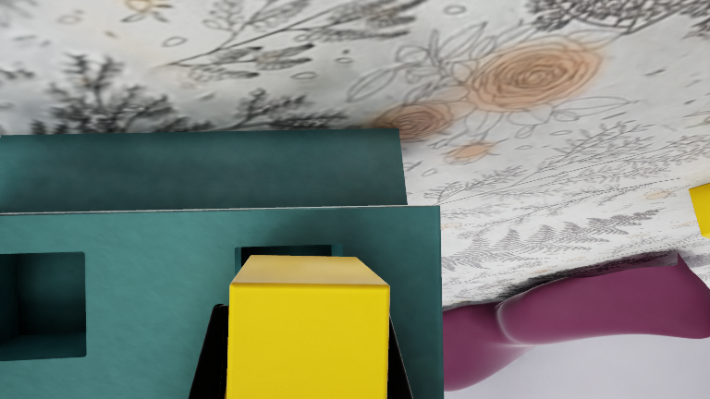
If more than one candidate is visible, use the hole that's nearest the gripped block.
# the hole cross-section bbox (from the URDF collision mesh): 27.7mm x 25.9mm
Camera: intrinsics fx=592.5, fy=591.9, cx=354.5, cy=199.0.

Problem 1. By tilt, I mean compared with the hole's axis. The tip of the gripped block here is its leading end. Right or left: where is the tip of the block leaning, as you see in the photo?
right
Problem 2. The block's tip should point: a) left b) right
a
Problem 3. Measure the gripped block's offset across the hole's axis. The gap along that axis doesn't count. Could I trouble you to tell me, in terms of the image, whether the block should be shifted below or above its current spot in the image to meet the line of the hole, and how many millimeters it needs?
Above, 1.4 mm
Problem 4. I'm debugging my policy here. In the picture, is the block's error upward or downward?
Downward
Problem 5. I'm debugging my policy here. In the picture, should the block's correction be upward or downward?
Upward
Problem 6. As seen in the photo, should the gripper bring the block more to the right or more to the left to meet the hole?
It should bring it more to the left.
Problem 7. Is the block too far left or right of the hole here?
right
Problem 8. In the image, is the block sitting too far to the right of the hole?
Yes
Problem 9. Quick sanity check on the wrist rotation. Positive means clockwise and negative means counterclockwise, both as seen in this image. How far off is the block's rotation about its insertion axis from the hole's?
2.7°
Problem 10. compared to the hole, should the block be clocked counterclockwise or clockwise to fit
counterclockwise
